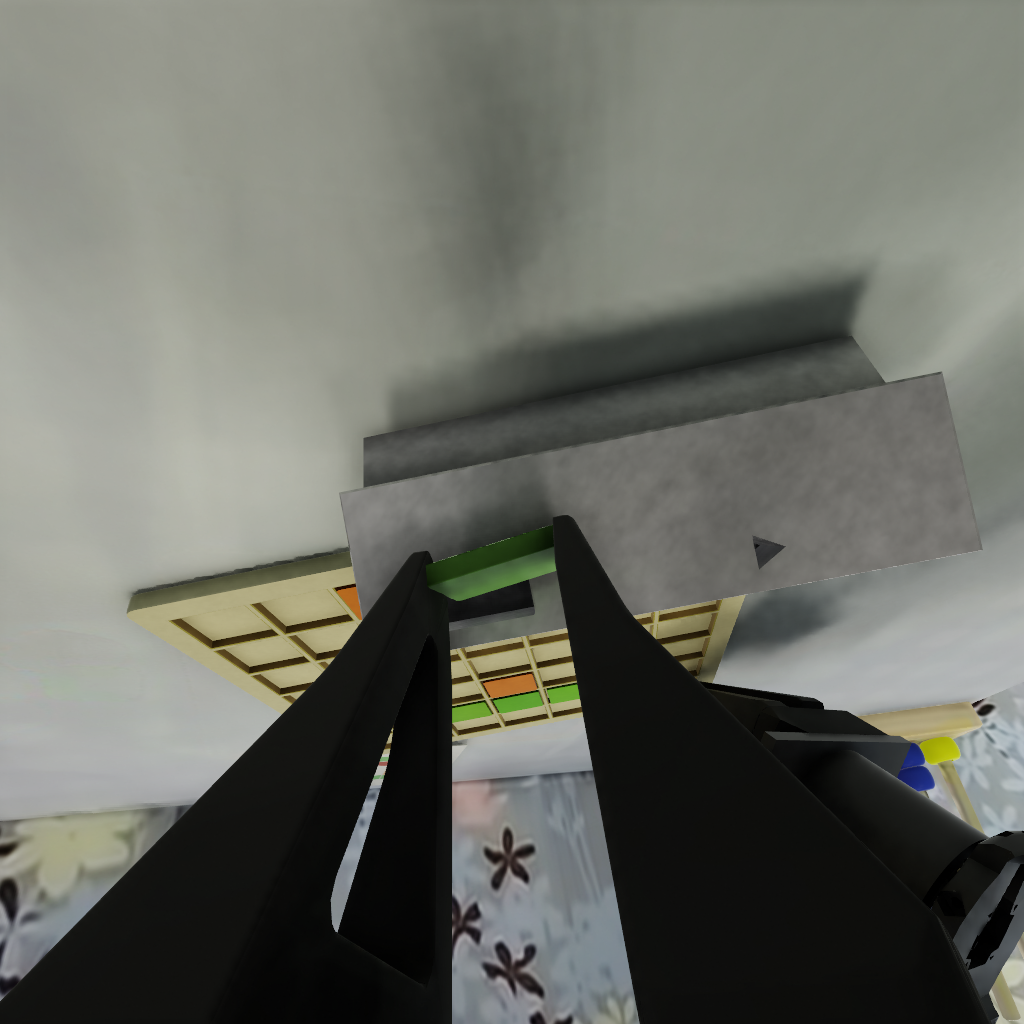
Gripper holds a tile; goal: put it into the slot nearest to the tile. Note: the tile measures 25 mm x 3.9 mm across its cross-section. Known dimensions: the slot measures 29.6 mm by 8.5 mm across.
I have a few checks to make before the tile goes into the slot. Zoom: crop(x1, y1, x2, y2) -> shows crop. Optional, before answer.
crop(350, 410, 730, 790)
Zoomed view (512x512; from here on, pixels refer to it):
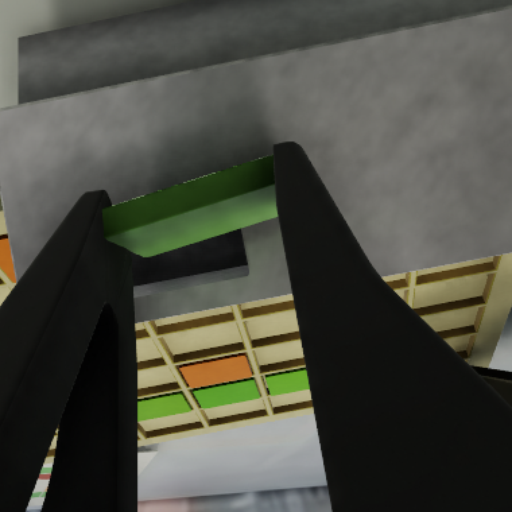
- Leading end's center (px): (217, 223)
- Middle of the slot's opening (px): (153, 266)
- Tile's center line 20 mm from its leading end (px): (195, 202)
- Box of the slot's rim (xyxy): [58, 222, 250, 310]
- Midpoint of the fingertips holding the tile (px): (197, 197)
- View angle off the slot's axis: 10°
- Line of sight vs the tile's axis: 12°
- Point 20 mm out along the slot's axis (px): (134, 284)
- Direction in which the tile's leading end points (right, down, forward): [0.14, 0.24, 0.96]
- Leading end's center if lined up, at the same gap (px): (152, 268)
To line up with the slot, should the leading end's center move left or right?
Left
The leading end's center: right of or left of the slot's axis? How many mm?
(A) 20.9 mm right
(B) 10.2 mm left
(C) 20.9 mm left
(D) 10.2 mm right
D
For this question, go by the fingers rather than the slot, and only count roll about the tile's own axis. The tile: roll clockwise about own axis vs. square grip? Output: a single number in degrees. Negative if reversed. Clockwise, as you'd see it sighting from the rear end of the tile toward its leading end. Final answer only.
-9
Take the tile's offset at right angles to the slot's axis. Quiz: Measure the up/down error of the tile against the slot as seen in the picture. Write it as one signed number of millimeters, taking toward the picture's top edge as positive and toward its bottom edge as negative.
+7.1 mm
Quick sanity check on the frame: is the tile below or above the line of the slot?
Above
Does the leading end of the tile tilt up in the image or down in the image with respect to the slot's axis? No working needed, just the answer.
Down
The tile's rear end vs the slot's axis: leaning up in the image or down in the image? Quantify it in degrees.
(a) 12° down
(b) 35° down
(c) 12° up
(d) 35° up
c
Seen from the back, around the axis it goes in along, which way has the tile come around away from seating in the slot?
Counterclockwise
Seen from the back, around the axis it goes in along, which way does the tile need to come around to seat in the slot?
Clockwise
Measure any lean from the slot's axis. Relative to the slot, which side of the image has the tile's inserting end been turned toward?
Right
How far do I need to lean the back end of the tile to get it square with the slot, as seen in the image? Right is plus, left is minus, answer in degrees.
5°
